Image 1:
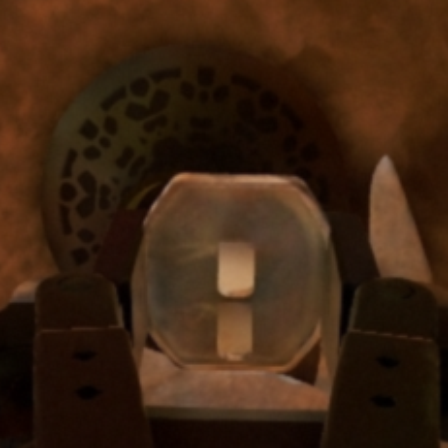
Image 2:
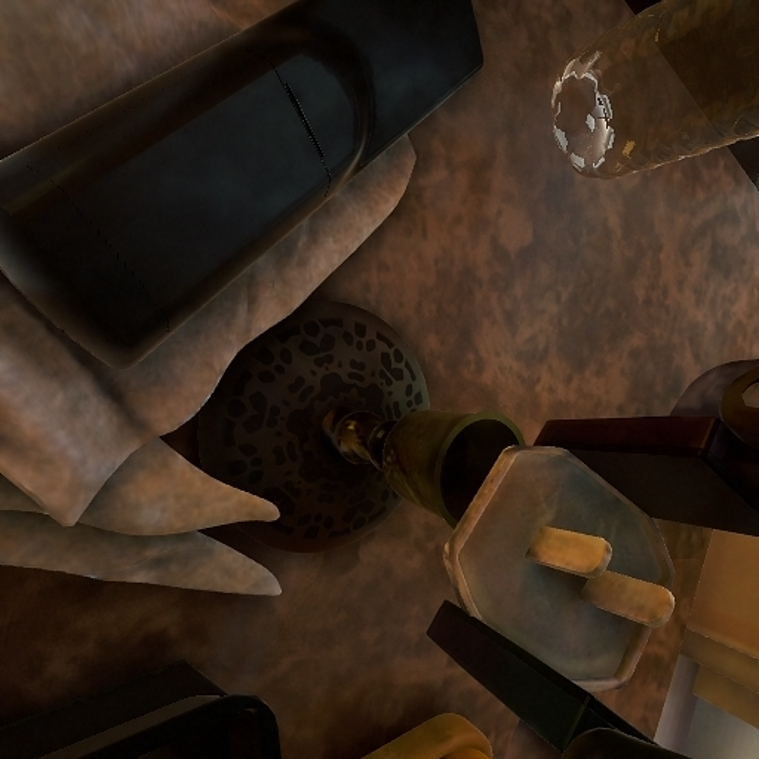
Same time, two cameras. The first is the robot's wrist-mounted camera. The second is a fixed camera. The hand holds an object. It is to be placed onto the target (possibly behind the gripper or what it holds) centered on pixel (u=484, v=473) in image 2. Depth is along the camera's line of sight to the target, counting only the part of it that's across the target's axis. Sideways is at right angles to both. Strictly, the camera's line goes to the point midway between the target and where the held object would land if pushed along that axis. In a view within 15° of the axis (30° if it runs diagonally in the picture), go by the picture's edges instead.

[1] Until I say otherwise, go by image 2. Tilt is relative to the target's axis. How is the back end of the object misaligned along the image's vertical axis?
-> Tilted up

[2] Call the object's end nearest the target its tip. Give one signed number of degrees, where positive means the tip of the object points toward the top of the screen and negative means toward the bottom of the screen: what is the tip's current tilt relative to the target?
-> -6

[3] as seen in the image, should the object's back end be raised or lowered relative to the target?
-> it should be lowered.

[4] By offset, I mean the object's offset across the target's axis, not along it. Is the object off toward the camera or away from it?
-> toward

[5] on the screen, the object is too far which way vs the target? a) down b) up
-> a

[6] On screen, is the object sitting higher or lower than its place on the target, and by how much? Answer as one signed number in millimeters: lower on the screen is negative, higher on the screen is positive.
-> -12 mm

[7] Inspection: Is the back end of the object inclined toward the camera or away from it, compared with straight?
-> The back end is inclined 18° toward the camera.

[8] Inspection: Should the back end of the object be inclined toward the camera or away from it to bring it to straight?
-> The back end should be inclined 18° away from the camera.
